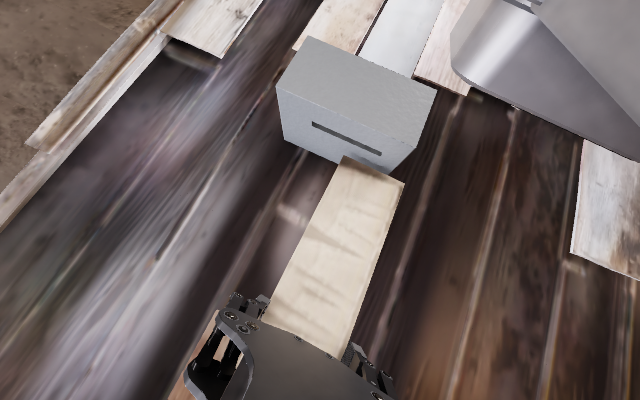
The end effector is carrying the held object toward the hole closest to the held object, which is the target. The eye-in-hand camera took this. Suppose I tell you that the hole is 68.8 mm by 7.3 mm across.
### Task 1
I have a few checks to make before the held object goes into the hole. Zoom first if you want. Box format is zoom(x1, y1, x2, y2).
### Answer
zoom(230, 60, 570, 400)
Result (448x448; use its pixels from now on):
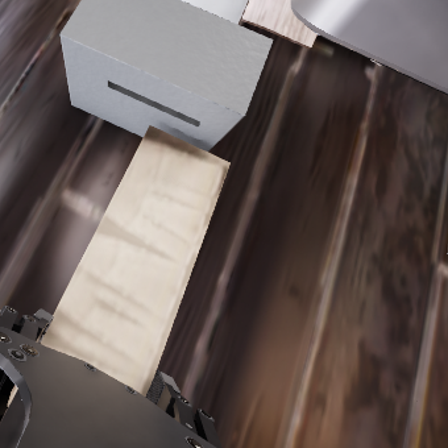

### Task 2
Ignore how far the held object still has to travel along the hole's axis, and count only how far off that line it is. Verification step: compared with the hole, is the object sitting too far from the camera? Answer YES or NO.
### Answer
YES

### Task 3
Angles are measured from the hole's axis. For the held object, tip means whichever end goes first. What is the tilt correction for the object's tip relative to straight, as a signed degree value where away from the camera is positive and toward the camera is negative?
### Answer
-6°
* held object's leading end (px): (189, 144)
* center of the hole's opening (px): (153, 104)
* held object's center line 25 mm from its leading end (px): (177, 172)
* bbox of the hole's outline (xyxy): [107, 80, 201, 127]
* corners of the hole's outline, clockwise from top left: (107, 80), (201, 122), (198, 127), (107, 86)
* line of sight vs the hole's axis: 58°
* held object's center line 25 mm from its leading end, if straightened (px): (176, 174)
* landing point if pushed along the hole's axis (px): (192, 136)
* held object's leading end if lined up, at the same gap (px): (149, 112)
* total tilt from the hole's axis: 6°
